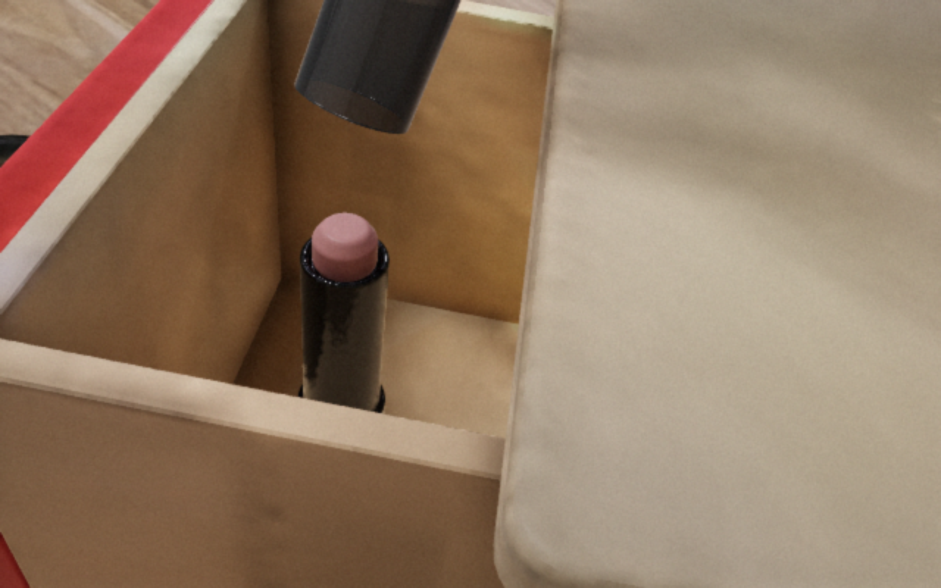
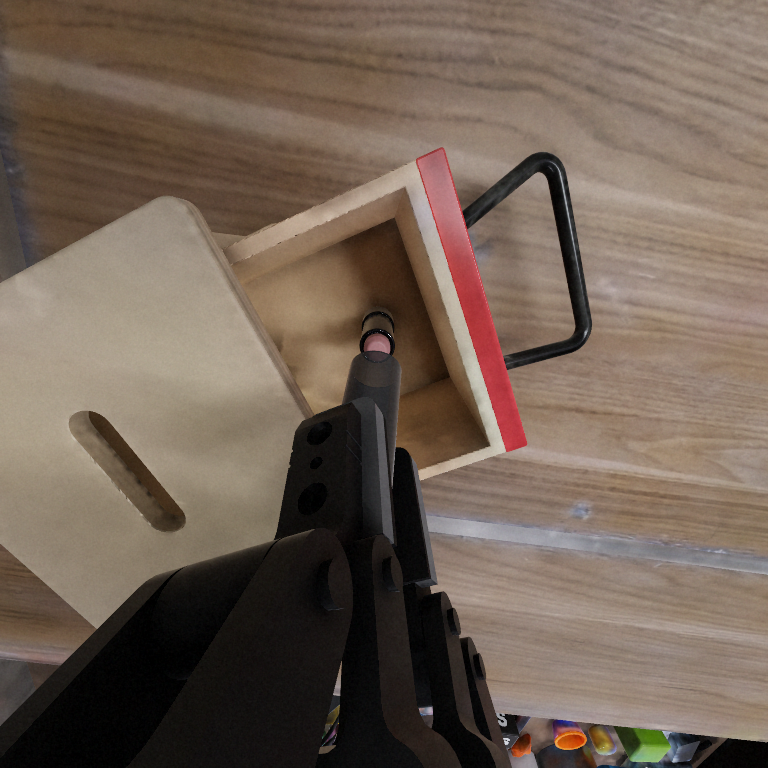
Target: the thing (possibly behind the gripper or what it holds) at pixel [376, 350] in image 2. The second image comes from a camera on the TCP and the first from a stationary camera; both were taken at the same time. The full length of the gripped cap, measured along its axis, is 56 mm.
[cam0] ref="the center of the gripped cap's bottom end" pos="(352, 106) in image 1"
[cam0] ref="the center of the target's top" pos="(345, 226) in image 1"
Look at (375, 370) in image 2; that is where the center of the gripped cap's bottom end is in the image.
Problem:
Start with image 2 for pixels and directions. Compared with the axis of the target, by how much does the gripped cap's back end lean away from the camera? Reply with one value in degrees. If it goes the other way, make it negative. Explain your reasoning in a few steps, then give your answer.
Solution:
If it were straight, the gripped cap would be seen about 19° from end-on
It's seen about 44° from end-on
Its back end leans 44 - 19 = 25° away from the camera, so its leading end points toward the camera
=> 25
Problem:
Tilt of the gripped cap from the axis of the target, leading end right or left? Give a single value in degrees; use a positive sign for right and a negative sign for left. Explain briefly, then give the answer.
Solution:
Leading end at (375, 370)
10 mm back along its center line: (372, 390)
If it were straight, that would be at (375, 380)
The difference has a component of 1.7 px left
At about 2.97 px/mm, that's 1.7 / 2.97 = 0.6 mm
Its back end leans asin(0.6 / 10) = 3° that way, so its leading end points right
=> 3
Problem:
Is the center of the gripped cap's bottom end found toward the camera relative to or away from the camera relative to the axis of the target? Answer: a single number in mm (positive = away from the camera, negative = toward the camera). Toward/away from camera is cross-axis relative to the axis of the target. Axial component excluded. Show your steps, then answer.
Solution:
Image 2: leading end at (375, 370), target at (376, 350)
Image 1: leading end at (352, 106), target at (345, 226)
Let g be the gap along the axis, d the offset away from image 2's camera, and s the offset to the right in image 2
s ≈ 0.1 mm
In image 2 it looks 7.0 mm out along the axis: 0.27 g + 0.96 d = 7.0
In image 1 it looks 18.5 mm out along the axis: 0.76 g + 0.5 d + 0.41 s = 18.5
Solving: g = 23.9 mm, d = 0.6 mm
=> 0.6
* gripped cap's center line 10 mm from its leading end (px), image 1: (375, 45)
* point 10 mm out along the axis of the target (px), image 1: (347, 180)
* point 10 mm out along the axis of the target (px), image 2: (376, 357)
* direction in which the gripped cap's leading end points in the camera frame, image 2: [0.09, -0.71, 0.69]
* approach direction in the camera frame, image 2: [0.00, -0.37, 0.93]
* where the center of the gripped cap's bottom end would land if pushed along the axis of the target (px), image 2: (377, 351)
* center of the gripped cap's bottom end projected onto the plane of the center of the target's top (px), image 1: (347, 224)
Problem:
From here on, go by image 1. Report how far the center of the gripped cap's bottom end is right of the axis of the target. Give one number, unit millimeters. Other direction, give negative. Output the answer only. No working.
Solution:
0.3
